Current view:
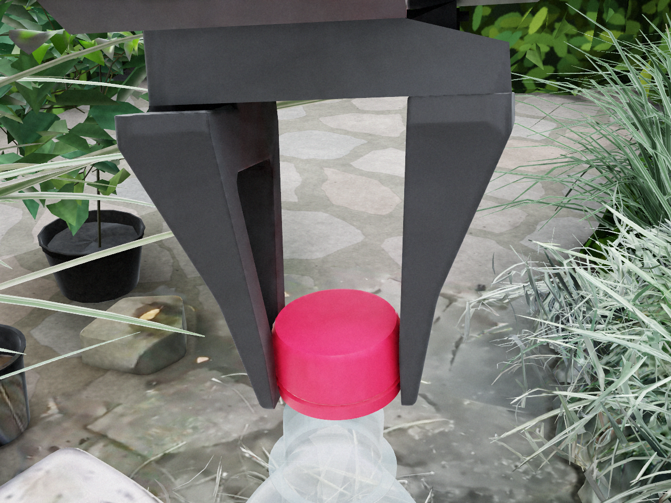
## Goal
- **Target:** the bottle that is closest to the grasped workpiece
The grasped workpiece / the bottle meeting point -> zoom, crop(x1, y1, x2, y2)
crop(230, 240, 460, 470)
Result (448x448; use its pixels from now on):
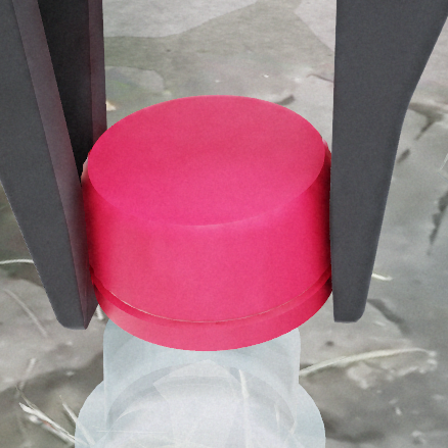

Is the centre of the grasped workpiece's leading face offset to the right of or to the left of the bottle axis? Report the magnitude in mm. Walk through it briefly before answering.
Leading end at (214, 270), bottle at (202, 338)
Gap along the axis ≈ 5.1 mm
Pushed straight on, it lands at (214, 300)
Its miss has a component of 11.2 px to the right
Scale that way ≈ 7.75 px/mm
Offset = 11.2 / 7.75 = 1.4 mm
So: 1.4 mm right

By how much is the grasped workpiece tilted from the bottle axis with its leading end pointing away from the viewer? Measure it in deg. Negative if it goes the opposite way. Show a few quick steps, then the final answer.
Leading end at (214, 270)
10 mm back along its center line: (209, 206)
If it were straight, that would be at (216, 206)
The difference has a component of 0.1 px away from the viewer
At about 4.59 px/mm, that's 0.1 / 4.59 = 0.0 mm
Its top leans asin(0.0 / 10) = 0° that way
So: 0

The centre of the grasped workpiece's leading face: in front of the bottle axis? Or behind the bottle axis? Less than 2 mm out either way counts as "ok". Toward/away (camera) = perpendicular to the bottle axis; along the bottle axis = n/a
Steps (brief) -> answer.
Leading end at (214, 270), bottle at (202, 338)
Gap along the axis ≈ 5.1 mm
Pushed straight on, it lands at (214, 300)
Its miss has a component of 37.4 px away from the viewer
Scale that way ≈ 5.03 px/mm
Offset = 37.4 / 5.03 = 7.4 mm
So: Behind

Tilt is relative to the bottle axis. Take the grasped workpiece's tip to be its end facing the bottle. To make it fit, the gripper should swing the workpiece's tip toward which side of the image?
Left

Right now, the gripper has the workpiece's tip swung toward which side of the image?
Right
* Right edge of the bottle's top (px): (301, 340)
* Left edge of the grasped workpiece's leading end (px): (92, 275)
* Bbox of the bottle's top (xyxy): [102, 276, 300, 407]
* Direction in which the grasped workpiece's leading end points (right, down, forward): [0.07, 0.88, 0.47]
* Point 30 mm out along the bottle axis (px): (205, 138)
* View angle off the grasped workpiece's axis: 53 deg
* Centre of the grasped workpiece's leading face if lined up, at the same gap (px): (202, 306)
